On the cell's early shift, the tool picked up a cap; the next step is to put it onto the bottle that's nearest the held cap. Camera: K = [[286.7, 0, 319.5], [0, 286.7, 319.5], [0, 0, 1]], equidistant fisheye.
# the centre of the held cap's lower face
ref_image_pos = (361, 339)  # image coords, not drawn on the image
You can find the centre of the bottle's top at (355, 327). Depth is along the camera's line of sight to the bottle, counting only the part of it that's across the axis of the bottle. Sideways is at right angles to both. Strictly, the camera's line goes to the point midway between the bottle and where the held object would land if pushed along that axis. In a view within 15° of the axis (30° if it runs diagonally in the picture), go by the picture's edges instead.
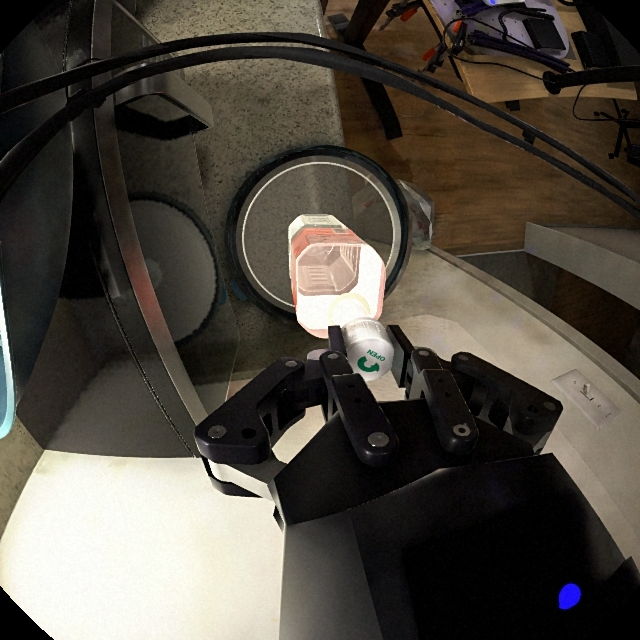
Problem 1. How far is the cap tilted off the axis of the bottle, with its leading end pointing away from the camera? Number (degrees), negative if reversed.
+2
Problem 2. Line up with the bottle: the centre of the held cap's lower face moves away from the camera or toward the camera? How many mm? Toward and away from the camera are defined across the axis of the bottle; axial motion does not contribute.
Away, 3 mm
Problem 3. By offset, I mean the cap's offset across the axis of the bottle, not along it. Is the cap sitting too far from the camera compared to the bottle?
No
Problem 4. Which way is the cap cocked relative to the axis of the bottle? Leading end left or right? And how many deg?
Right, 4°
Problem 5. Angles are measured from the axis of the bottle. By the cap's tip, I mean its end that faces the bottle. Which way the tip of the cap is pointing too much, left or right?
It points too much to the right.
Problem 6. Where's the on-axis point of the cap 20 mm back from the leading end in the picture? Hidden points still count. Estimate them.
(366, 357)
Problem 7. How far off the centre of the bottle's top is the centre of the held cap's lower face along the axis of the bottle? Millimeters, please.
20 mm
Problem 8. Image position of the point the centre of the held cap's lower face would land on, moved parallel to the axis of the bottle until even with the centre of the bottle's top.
(354, 323)
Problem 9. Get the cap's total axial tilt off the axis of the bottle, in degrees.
5°
